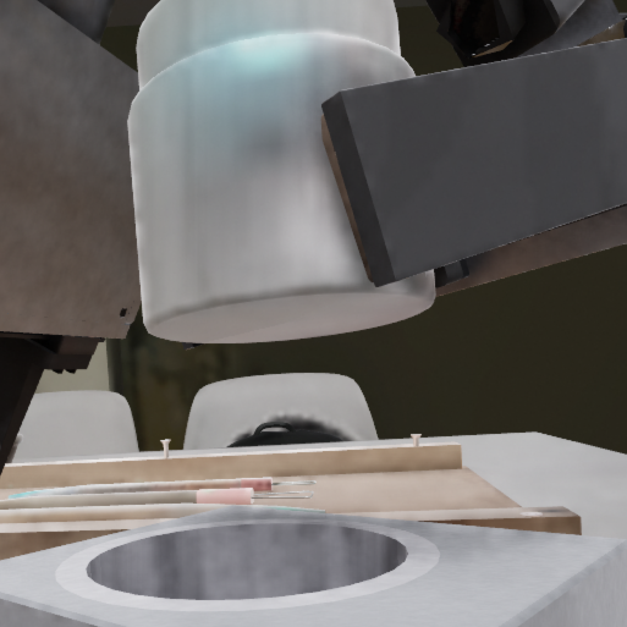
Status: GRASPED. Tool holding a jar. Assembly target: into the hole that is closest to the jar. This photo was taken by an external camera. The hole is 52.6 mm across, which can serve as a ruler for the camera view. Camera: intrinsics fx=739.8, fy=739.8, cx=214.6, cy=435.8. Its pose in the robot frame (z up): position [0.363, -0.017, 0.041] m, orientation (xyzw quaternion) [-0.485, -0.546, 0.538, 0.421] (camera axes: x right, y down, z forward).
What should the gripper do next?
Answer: Tilt the jar's rear end 4 deg to the near side, pivoting on its bottom. Shift the jar 9 mm left and 10 mm to the near side. Then guide it straight in.
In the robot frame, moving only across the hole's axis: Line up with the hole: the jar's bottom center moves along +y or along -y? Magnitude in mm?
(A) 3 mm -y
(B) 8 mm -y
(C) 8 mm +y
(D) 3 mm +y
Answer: B
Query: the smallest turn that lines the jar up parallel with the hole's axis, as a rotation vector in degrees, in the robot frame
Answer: [-2, 4, 0]
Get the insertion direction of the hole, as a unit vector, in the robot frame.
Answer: [0.00, 0.00, -1.00]
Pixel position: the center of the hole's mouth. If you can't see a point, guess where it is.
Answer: [245, 553]
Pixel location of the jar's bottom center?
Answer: [287, 322]
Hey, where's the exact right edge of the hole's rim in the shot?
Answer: [405, 546]
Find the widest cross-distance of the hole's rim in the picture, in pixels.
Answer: 321 px
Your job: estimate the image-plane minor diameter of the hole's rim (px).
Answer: 75 px
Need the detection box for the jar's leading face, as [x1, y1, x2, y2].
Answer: [144, 291, 435, 344]
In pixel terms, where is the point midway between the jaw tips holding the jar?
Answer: [248, 248]
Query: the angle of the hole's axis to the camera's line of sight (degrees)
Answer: 77 deg
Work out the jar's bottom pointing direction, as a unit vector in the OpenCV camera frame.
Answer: [0.08, 1.00, -0.01]
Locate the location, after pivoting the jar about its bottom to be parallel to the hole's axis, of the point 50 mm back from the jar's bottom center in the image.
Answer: [271, 29]
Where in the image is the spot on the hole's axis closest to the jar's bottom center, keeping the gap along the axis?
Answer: [231, 321]
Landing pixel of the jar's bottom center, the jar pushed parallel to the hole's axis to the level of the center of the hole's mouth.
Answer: [299, 539]
